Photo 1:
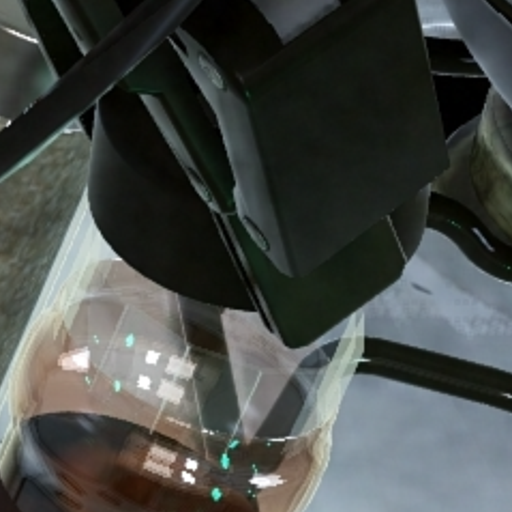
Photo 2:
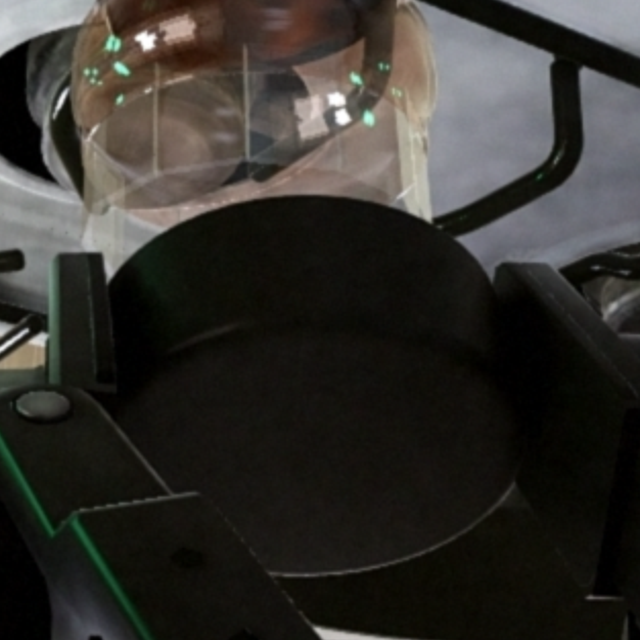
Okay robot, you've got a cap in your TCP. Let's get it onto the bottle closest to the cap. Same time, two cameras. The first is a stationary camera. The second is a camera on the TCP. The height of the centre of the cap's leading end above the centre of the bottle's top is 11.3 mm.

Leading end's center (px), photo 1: [256, 201]
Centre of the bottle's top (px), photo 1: [227, 285]
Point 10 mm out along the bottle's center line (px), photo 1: [252, 229]
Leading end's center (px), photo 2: [290, 338]
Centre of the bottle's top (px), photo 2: [252, 241]
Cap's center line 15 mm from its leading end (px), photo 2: [303, 436]
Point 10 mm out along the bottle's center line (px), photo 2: [254, 314]
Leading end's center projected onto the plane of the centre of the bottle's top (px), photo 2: [287, 256]
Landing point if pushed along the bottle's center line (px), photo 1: [229, 263]

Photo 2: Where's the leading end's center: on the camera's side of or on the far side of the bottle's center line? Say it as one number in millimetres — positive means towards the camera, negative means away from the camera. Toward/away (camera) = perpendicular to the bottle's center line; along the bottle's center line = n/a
-4

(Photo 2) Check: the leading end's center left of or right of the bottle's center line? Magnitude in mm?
Right, 4 mm

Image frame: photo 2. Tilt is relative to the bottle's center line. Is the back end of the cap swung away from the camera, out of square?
No

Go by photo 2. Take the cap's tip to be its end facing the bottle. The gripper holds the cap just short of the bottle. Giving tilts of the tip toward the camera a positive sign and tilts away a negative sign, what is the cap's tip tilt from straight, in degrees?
-18°

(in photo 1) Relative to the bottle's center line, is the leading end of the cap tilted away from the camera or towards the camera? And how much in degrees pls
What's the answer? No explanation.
Away, 13 degrees

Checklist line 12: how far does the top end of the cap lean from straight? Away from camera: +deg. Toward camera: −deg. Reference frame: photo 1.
-13°
